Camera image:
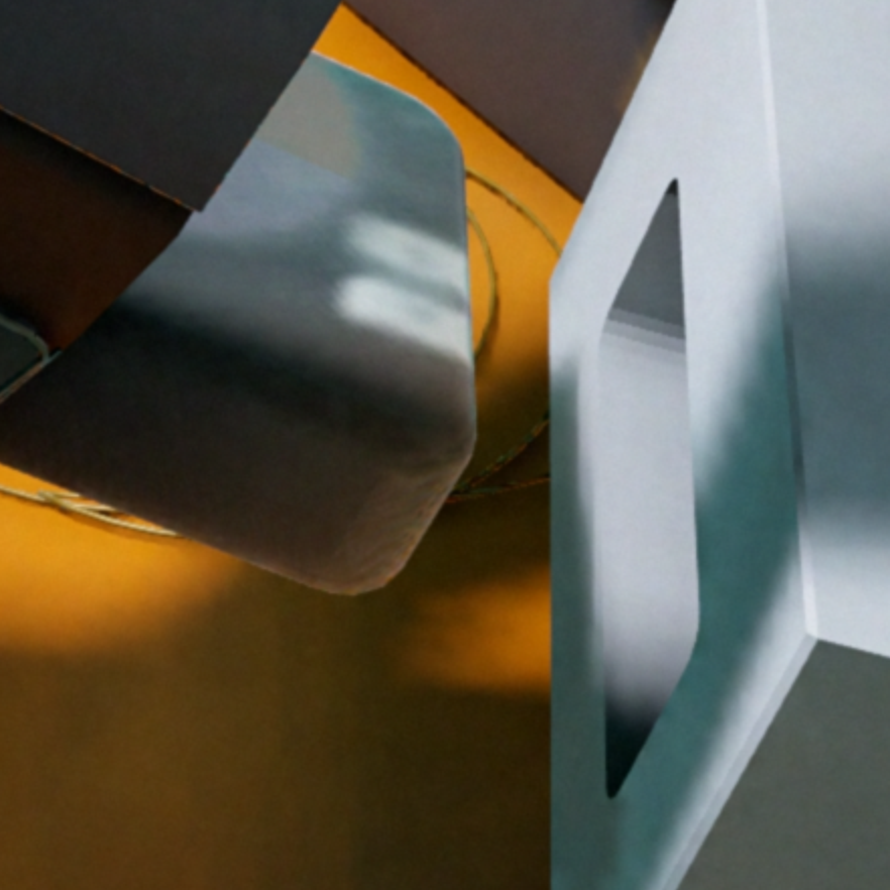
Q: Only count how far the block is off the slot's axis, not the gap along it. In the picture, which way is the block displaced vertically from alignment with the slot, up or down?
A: Up
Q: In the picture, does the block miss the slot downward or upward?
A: It misses upward in the picture.
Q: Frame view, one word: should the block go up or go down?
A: down
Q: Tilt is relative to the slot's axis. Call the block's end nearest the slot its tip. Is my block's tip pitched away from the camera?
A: Yes.
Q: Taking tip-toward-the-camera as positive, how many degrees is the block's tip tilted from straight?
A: -4 degrees
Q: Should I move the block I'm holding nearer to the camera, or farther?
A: I should move it nearer.
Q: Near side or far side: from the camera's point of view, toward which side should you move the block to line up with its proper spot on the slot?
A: Near side
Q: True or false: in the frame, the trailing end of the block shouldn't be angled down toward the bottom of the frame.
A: False
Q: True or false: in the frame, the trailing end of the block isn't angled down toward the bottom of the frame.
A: True
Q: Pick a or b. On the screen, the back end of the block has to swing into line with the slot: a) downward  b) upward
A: a
